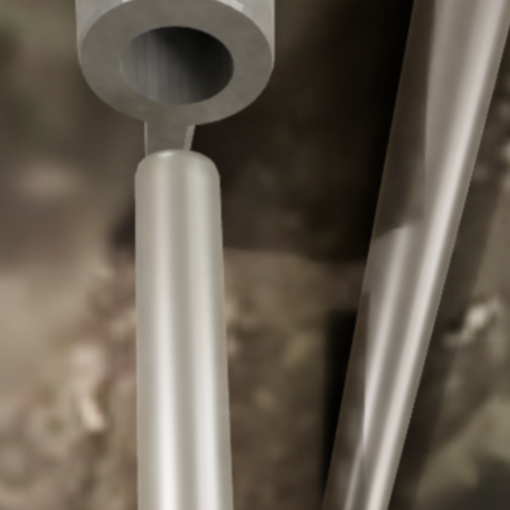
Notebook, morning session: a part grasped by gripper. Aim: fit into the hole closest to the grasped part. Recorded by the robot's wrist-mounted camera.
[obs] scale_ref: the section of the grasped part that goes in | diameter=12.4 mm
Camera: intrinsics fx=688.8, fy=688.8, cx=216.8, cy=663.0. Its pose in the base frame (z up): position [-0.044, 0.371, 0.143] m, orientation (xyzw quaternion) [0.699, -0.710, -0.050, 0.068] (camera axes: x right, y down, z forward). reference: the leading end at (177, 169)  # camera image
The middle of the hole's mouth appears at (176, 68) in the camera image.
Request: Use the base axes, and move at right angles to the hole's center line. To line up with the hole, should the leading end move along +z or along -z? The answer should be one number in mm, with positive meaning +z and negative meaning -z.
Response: 3.9
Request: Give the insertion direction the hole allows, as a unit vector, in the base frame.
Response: [1.00, 0.00, 0.00]
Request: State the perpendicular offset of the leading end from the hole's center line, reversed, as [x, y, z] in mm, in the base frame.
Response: [0.0, -0.3, 3.9]
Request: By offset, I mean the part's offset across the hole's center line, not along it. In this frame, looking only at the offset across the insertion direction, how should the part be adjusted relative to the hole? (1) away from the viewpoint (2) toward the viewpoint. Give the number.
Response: 2
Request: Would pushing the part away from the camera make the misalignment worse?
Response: Yes
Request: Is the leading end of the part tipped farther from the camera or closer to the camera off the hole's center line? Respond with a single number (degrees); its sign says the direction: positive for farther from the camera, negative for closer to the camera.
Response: 1
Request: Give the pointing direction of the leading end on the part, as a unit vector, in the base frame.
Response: [1.00, 0.00, -0.01]
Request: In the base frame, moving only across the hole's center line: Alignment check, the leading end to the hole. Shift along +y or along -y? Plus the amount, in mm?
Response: -y, 0.3 mm
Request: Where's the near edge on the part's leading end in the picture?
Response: (176, 144)
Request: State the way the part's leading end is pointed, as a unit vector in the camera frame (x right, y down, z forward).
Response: [-0.02, -0.99, -0.15]
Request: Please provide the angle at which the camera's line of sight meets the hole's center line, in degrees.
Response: 59°
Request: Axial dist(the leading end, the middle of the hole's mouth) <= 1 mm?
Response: no
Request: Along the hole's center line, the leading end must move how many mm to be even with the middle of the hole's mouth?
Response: 8.7 mm
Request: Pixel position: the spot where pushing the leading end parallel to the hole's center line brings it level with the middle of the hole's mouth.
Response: (175, 90)
